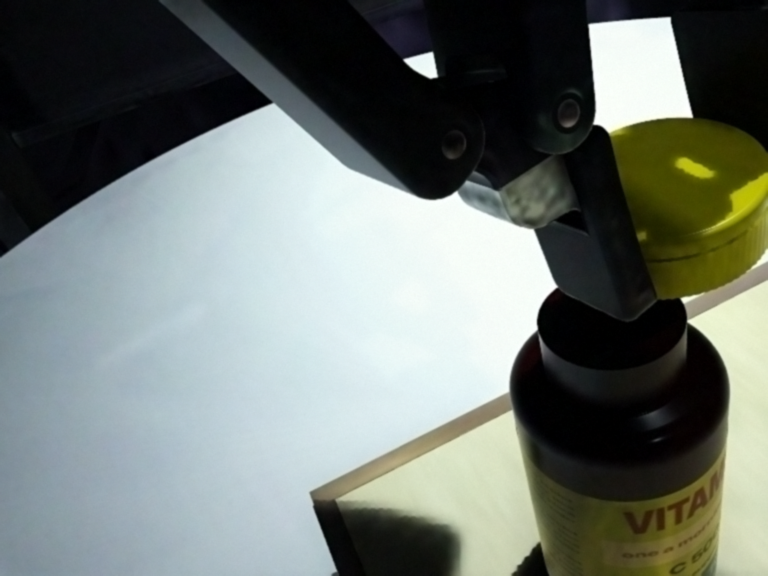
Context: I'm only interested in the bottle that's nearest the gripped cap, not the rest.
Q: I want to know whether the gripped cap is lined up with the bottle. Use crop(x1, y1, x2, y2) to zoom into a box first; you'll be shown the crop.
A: crop(398, 80, 768, 450)
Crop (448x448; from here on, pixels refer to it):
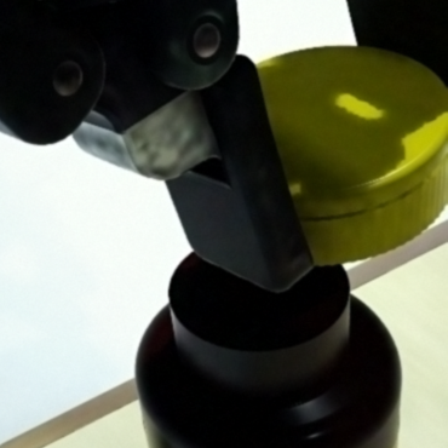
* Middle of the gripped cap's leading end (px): (321, 180)
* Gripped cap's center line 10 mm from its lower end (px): (317, 135)
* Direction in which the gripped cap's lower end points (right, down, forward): [0.32, 0.69, 0.65]
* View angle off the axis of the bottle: 46 degrees
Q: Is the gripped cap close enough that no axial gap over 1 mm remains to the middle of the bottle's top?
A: No
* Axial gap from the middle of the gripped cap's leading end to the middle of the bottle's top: 19.5 mm
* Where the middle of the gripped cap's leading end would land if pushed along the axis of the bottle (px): (321, 264)
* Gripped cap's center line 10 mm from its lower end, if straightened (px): (320, 132)
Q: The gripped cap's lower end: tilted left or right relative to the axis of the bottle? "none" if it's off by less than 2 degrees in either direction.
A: Right
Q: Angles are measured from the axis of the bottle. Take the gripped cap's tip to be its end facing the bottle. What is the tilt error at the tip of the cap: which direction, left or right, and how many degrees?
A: Right, 3°
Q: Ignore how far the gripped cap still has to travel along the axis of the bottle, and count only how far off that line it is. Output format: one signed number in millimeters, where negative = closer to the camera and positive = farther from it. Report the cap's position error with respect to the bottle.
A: 5.5
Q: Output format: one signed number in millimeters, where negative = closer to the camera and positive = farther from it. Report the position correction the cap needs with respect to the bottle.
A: -5.5
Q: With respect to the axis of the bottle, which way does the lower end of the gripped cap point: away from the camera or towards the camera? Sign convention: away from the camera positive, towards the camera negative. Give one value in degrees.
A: +4
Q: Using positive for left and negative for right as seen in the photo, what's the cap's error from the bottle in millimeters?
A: -11.6 mm
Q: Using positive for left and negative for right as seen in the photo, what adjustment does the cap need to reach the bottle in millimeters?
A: +11.6 mm
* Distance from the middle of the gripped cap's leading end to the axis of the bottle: 12.9 mm
